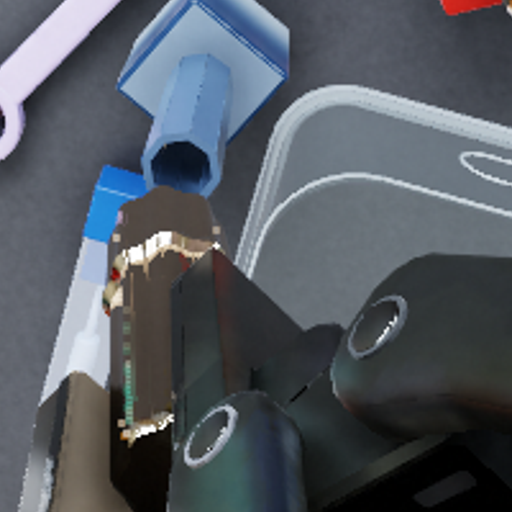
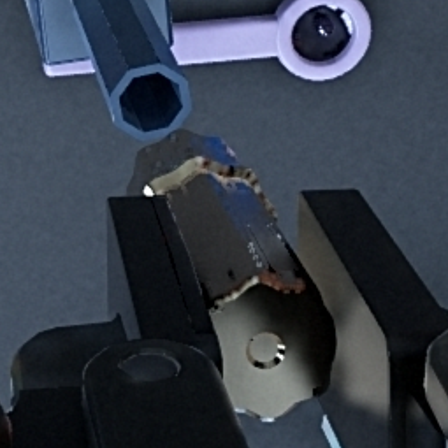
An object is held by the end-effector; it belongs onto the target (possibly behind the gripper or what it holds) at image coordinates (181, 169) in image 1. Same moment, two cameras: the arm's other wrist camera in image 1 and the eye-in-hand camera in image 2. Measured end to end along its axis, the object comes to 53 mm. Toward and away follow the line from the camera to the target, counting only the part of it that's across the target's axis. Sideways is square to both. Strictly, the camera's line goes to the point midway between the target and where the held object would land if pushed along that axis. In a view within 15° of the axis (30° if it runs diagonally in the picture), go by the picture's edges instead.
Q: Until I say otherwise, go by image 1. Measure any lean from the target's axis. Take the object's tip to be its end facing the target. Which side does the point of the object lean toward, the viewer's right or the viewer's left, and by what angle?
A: The viewer's left, 9°

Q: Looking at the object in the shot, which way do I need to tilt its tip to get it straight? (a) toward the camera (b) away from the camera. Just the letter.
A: b

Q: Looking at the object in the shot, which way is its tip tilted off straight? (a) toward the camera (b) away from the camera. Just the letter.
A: a

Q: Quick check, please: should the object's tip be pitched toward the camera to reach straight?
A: No
